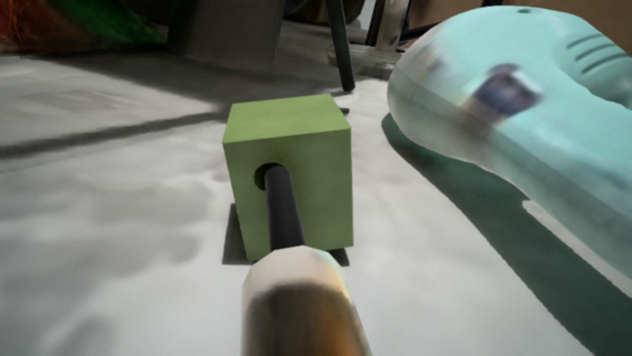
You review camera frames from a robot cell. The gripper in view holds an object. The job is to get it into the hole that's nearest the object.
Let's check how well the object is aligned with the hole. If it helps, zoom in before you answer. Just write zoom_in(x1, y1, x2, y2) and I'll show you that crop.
zoom_in(210, 130, 340, 260)
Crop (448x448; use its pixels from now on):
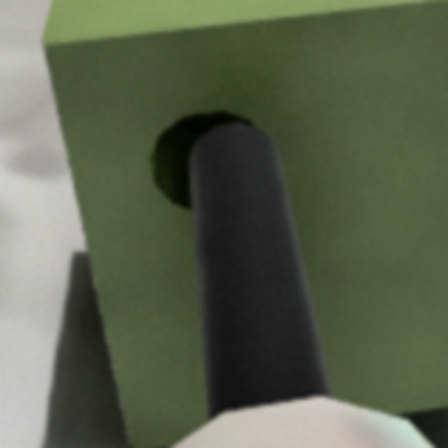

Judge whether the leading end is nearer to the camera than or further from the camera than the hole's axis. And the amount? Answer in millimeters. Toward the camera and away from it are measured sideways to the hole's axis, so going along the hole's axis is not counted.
4 mm nearer

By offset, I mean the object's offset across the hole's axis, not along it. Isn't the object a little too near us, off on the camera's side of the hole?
Yes

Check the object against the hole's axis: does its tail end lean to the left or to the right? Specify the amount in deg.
1° left

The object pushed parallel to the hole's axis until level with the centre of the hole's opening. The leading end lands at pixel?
[231, 120]

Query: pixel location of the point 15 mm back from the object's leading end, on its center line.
[240, 263]

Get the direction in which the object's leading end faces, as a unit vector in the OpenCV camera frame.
[-0.12, -0.47, 0.87]

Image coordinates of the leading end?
[234, 157]

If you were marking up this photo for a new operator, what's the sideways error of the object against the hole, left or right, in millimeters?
Right, 2 mm

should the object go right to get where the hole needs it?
no

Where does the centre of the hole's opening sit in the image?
[210, 163]

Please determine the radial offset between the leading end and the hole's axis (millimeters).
4
